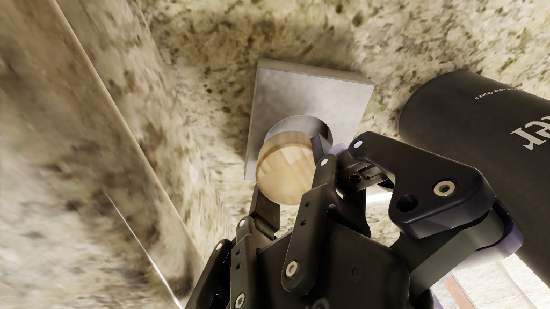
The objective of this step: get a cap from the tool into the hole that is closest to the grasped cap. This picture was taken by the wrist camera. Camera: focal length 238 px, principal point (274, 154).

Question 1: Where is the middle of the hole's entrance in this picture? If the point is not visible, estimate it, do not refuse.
(298, 146)

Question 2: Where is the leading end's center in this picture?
(291, 161)

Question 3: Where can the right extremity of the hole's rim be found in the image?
(332, 137)

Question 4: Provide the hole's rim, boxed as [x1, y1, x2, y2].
[263, 114, 332, 174]

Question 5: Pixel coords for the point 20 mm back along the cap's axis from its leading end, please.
(292, 175)

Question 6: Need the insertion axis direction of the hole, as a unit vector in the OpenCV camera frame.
[-0.09, -0.57, 0.82]

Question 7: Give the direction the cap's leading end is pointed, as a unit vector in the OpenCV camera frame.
[0.04, -0.47, 0.88]

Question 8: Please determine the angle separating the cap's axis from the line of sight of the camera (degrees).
30°

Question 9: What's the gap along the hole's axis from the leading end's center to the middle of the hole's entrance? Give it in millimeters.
10 mm

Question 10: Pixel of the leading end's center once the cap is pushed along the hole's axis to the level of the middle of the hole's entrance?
(289, 153)

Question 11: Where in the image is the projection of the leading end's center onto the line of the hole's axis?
(300, 154)

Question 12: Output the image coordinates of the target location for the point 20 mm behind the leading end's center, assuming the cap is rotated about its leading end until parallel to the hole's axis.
(295, 178)

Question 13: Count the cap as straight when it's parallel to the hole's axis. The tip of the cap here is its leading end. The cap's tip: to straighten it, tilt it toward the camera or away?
Toward, by 8°.

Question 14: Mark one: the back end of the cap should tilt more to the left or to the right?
right

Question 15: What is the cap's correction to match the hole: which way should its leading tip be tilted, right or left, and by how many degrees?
Left, 5 degrees

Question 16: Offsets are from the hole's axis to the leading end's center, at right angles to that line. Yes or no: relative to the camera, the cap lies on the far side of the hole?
Yes

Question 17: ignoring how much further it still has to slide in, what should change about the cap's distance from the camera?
make it closer
